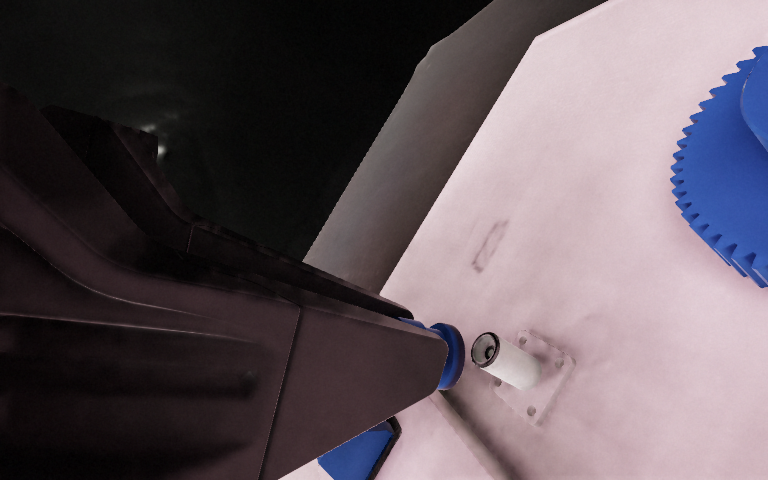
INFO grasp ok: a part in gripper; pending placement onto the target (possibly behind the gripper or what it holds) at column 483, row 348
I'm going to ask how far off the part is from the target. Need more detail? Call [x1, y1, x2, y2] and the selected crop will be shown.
[390, 290, 510, 410]
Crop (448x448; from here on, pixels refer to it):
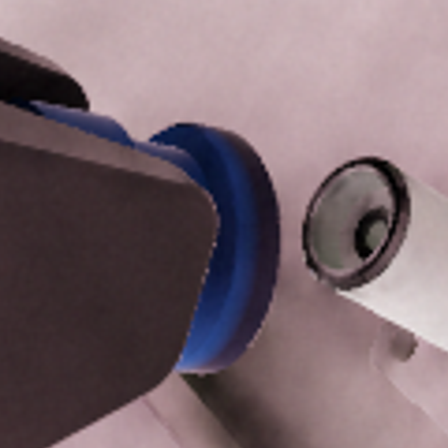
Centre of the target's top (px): [349, 219]
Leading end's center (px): [212, 248]
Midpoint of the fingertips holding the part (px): [109, 218]
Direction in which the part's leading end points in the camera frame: [0.89, 0.25, 0.38]
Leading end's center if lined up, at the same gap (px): [287, 183]
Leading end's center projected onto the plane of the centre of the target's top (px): [275, 281]
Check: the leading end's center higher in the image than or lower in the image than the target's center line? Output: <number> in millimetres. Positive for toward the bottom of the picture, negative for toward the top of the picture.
5
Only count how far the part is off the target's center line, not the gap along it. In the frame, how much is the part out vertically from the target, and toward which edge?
5 mm, toward the bottom edge
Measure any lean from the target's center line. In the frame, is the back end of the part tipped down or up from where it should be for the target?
down
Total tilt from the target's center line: 15°
